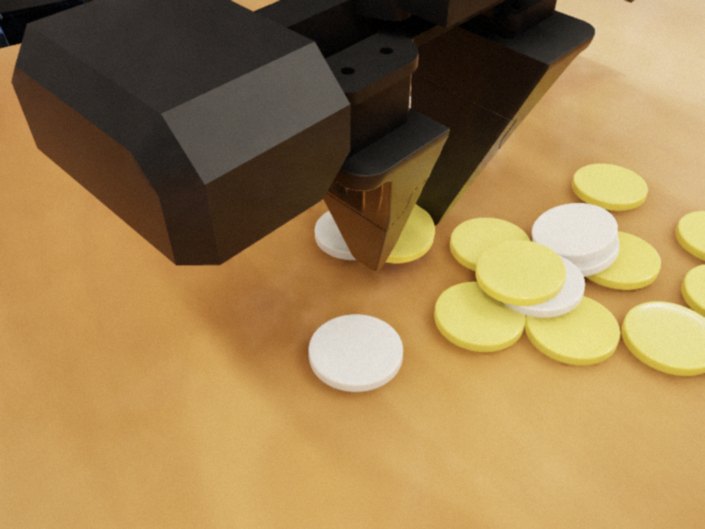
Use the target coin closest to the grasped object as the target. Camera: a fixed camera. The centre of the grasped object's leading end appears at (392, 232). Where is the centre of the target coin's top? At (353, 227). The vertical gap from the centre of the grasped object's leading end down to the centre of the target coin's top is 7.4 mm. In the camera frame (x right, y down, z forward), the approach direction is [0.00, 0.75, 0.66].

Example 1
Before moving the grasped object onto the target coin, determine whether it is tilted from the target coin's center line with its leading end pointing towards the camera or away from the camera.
Away
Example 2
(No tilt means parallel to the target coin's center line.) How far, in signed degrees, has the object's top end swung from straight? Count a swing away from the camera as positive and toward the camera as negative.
-8°
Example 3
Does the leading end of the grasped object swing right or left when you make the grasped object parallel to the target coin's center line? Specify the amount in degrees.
Right, 4°
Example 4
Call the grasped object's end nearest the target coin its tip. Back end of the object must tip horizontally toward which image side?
Left
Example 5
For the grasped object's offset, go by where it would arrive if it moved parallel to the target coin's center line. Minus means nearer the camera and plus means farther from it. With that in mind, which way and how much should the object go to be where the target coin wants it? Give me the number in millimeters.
+12 mm
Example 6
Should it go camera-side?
No.
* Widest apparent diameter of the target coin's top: 78 px
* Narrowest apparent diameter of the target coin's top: 48 px
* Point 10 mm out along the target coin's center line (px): (353, 205)
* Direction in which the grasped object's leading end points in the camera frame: [-0.06, 0.65, 0.76]
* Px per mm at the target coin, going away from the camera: 1.7
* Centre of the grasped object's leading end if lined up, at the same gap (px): (353, 211)
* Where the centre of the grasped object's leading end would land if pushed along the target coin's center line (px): (391, 249)
